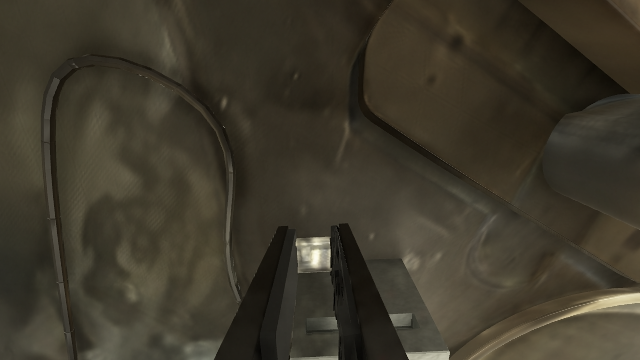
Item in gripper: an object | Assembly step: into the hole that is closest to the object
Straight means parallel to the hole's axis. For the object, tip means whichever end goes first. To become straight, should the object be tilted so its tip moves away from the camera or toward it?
It should be tilted so its tip moves away from the camera.
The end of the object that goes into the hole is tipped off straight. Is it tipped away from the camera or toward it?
toward
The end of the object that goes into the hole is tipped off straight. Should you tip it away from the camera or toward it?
away
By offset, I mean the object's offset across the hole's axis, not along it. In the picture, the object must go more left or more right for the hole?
More right
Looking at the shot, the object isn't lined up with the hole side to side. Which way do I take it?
Right
